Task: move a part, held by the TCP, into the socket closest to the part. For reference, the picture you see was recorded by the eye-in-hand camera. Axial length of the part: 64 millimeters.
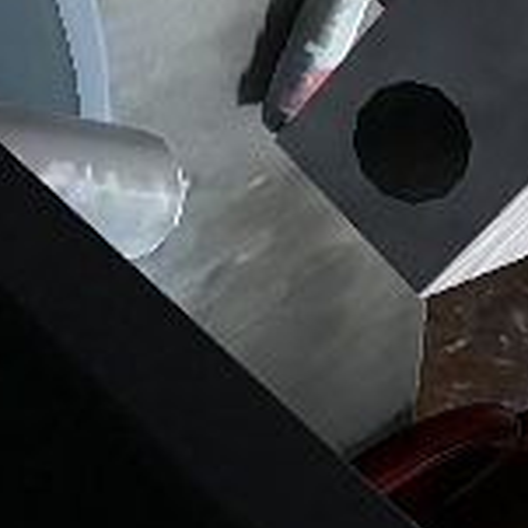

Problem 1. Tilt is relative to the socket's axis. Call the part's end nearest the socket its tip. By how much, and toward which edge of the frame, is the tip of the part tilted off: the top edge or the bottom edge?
13° toward the bottom edge
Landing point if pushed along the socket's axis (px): (409, 142)
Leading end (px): (148, 195)

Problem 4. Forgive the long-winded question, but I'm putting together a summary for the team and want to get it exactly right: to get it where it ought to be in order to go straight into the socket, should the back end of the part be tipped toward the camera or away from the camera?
Toward

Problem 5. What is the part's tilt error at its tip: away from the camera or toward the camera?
The tip is off by 7° toward the camera.
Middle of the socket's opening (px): (410, 142)
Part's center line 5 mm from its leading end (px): (85, 186)
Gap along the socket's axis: 34.4 mm
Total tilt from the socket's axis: 15 degrees
